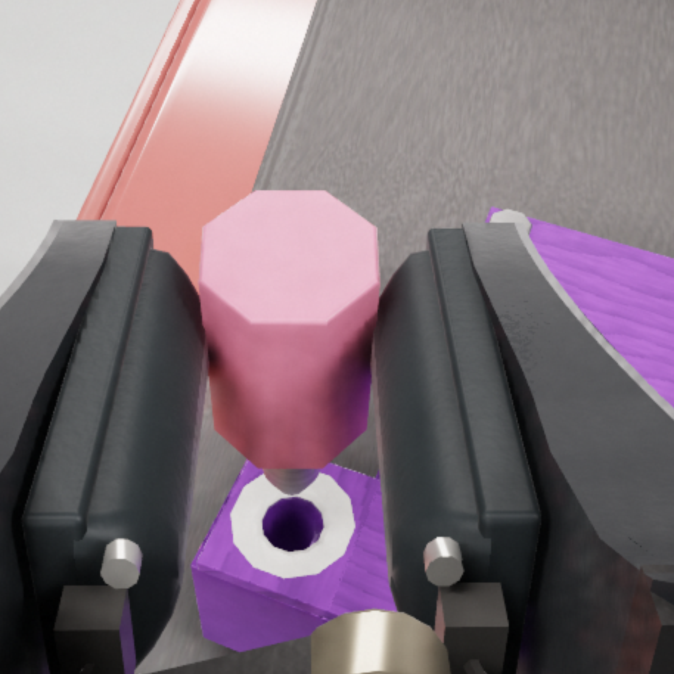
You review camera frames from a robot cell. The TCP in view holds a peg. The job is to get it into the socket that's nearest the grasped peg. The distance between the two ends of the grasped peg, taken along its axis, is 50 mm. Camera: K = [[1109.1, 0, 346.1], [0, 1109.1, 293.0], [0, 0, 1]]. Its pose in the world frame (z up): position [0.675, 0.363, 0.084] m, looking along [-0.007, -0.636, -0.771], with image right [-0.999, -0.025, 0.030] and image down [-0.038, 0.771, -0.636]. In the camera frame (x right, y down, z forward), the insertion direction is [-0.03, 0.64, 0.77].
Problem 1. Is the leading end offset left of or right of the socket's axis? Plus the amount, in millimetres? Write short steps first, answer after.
Leading end at [291, 483], socket at [292, 520]
Gap along the axis ≈ 18.4 mm
Pushed straight in, it lands at [292, 543]
Its miss has a component of 0.4 px left
Scale that way ≈ 6.44 px/mm
Offset = 0.4 / 6.44 = 0.1 mm
Answer: left, 0.1 mm

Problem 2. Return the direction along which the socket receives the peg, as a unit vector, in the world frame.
[0.00, 0.00, -1.00]

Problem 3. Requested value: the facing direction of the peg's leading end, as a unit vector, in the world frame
[0.00, -0.01, -1.00]

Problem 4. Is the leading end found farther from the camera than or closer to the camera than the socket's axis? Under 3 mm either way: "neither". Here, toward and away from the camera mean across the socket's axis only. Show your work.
Leading end at [291, 483], socket at [292, 520]
Gap along the axis ≈ 18.4 mm
Pushed straight in, it lands at [292, 543]
Its miss has a component of 23.0 px closer to the camera
Scale that way ≈ 5.84 px/mm
Offset = 23.0 / 5.84 = 3.9 mm
Answer: closer

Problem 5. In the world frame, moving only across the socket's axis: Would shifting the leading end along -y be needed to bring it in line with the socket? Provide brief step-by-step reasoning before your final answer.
Move right ≈ 0.1 mm, along [-1.00, -0.07, 0.00]
Move farther from the camera ≈ 3.9 mm, along [0.07, -1.00, 0.00]
y: 0.1 × -0.07 + 3.9 × -1.0 = -3.9 mm
Answer: yes
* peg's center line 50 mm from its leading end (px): [289, 250]
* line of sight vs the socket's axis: 28 degrees
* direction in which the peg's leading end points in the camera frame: [-0.03, 0.63, 0.78]
